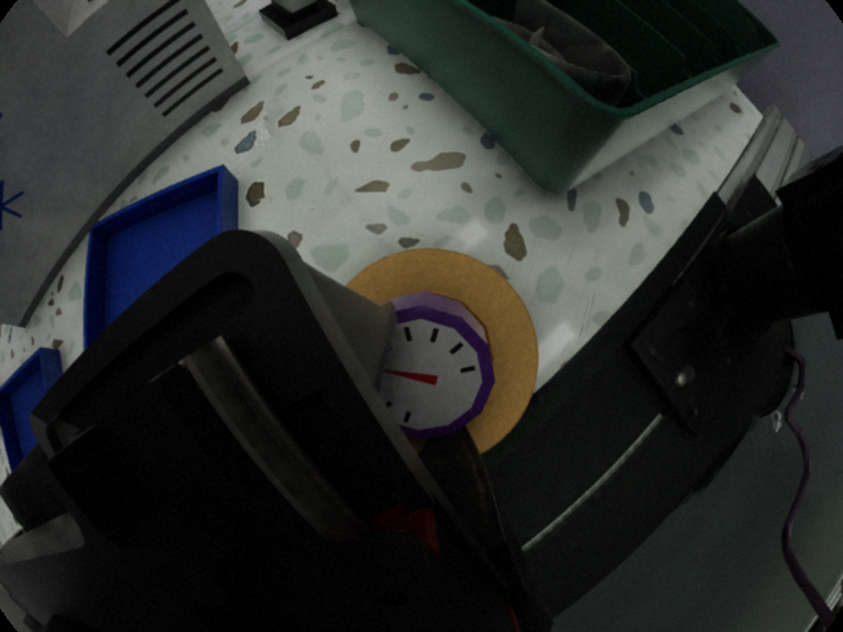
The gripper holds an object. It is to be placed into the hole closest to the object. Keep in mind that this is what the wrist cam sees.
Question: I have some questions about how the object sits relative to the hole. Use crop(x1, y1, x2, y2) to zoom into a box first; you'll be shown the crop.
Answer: crop(270, 230, 560, 520)
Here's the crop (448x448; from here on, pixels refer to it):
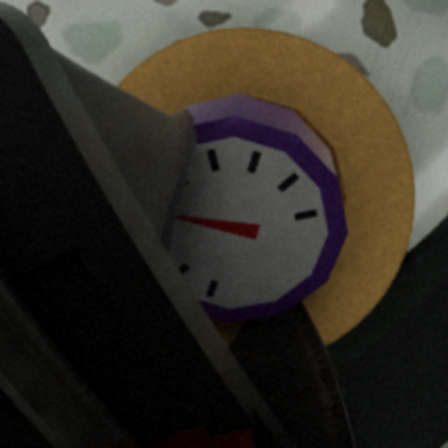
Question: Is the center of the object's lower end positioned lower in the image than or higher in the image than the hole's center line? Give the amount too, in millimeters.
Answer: Higher, 0.1 mm
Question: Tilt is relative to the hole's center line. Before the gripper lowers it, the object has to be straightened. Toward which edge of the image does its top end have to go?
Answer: Right
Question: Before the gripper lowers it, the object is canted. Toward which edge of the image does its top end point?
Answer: Left
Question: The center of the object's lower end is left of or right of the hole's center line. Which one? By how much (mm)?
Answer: Left, 2.3 mm
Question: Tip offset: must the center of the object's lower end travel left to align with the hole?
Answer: No
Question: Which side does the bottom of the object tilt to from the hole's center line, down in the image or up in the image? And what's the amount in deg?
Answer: Up, 25 degrees
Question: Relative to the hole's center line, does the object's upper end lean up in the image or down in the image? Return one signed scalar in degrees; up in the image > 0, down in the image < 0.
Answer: -25
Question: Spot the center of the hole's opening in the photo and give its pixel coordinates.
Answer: (246, 194)
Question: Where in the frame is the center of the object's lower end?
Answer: (237, 191)
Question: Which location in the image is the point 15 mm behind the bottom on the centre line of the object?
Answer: (233, 218)
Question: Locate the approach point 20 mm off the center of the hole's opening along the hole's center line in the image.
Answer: (247, 190)
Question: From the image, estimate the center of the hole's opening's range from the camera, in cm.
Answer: 14.3 cm
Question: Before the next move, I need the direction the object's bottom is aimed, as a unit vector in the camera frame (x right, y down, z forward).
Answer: [0.06, -0.28, 0.96]
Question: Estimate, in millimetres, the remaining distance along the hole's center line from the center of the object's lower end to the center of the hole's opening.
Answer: Hard to tell from nearly end-on: about 1 to 16 mm. A look from the side would settle it.
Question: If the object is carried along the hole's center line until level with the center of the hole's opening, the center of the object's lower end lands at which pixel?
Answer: (237, 194)
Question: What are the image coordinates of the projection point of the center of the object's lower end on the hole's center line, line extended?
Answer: (246, 192)
